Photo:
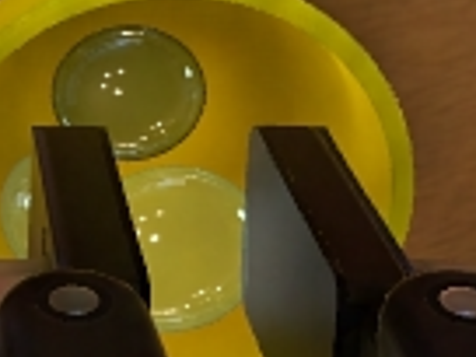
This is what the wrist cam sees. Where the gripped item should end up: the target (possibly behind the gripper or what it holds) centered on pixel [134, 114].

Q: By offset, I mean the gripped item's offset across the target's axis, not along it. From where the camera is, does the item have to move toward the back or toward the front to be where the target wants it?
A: back

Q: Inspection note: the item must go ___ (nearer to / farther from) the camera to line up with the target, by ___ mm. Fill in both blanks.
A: Farther from, 2 mm

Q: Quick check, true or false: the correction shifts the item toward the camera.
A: False
